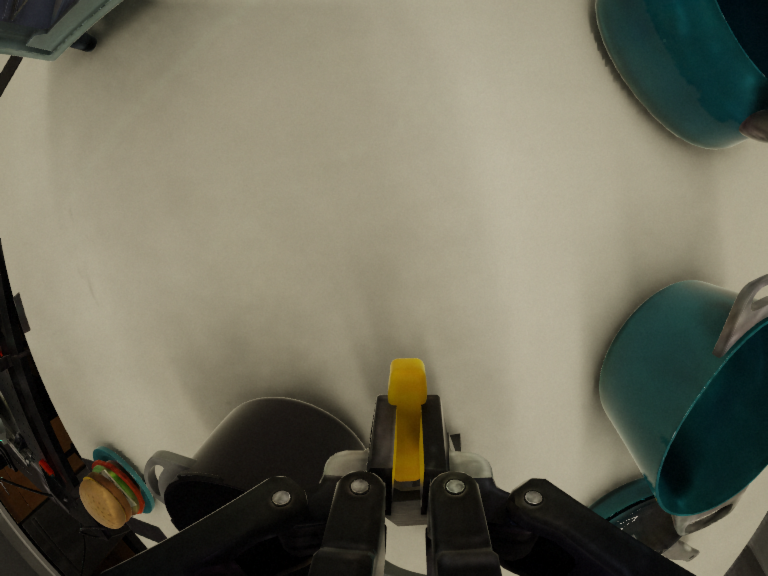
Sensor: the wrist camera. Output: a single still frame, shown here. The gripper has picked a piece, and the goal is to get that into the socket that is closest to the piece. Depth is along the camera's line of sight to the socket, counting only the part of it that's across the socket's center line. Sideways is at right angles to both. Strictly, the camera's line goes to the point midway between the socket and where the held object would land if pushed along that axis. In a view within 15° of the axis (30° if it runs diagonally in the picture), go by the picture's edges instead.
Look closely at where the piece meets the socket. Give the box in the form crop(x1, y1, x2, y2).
crop(290, 360, 460, 530)
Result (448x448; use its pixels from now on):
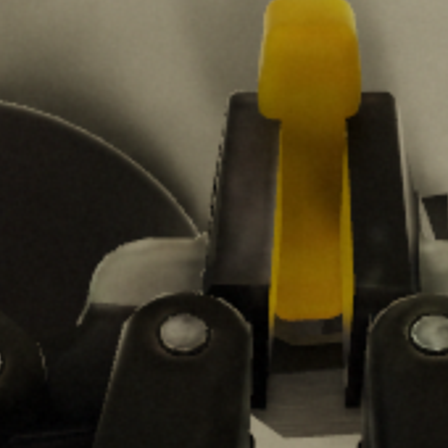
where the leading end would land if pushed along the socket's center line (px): (309, 304)
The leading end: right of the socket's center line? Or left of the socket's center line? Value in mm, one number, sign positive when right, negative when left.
-3
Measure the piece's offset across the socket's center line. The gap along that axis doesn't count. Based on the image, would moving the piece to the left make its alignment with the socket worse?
Yes
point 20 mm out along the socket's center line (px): (291, 242)
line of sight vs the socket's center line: 25°
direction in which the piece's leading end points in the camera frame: [0.03, 0.95, 0.32]
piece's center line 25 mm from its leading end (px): (308, 186)
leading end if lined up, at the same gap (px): (322, 287)
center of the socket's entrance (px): (324, 291)
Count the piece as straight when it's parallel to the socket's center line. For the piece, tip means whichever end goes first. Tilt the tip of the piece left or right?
Right
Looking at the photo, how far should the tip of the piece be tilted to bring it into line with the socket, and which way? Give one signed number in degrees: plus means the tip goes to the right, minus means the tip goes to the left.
22°
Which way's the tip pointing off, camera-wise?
Toward the camera.
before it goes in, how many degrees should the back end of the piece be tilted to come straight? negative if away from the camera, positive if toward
+10°
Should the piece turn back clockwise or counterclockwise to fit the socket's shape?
clockwise
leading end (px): (307, 300)
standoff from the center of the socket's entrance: 2 mm
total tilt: 24°
